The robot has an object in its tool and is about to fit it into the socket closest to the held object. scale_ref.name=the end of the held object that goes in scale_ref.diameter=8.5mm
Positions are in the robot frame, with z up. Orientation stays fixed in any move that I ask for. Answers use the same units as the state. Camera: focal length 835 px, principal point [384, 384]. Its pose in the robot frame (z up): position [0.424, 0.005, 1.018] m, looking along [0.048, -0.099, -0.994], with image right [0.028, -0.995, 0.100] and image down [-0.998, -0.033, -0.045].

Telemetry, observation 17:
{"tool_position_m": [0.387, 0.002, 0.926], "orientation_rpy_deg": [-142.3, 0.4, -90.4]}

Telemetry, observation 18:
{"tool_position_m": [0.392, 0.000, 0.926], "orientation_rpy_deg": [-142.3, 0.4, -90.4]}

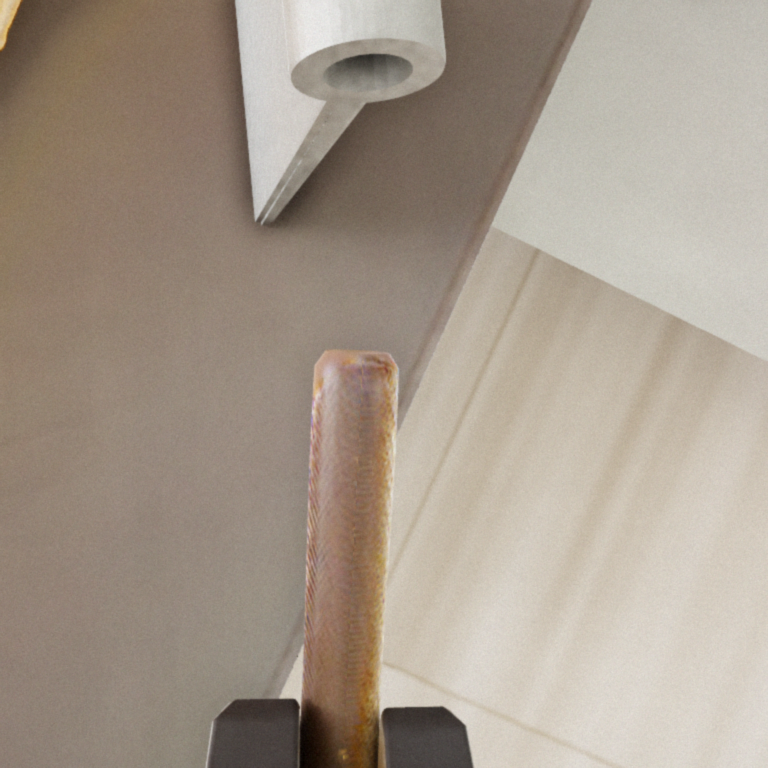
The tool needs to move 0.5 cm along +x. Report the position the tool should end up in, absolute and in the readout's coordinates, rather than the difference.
[0.397, 0.000, 0.926]

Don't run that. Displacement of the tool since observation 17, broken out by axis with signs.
[0.005, -0.002, 0.000]

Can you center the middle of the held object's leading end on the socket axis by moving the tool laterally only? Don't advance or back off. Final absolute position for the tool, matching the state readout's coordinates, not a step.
[0.392, -0.004, 0.926]

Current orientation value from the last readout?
[-142.3, 0.4, -90.4]
